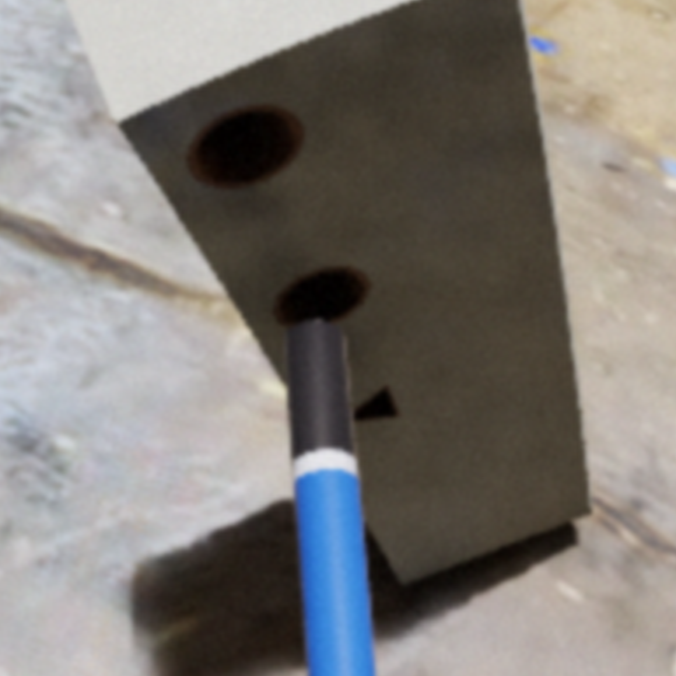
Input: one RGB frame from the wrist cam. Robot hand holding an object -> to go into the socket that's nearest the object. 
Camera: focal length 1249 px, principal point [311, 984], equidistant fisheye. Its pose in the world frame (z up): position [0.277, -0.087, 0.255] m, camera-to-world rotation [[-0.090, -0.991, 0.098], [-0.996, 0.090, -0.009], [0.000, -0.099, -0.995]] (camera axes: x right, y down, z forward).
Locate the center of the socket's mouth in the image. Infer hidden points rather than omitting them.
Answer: [321, 298]
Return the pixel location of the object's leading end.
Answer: [312, 328]
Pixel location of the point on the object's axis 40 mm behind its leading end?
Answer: [337, 620]
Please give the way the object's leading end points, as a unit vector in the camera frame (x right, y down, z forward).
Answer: [-0.07, -0.99, 0.09]
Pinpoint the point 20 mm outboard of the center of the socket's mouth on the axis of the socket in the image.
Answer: [375, 421]
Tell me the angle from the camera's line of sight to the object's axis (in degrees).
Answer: 55°
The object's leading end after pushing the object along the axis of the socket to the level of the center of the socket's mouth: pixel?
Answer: [298, 295]
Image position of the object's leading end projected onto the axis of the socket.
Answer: [336, 331]
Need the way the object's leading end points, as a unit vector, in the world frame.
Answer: [1.00, -0.02, 0.01]
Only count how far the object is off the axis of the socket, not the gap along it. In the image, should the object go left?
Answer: No
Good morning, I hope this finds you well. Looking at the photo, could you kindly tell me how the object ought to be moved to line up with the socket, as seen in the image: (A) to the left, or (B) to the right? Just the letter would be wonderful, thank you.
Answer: B
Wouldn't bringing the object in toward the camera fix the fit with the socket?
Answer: No
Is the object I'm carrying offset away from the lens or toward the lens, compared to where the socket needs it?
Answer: It's offset toward the lens.
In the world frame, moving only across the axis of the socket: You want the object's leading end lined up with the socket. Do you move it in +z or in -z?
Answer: -z
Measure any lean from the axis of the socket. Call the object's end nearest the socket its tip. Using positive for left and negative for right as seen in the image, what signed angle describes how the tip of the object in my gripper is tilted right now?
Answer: -14°
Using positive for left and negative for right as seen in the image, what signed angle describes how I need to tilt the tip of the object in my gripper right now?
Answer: 14°
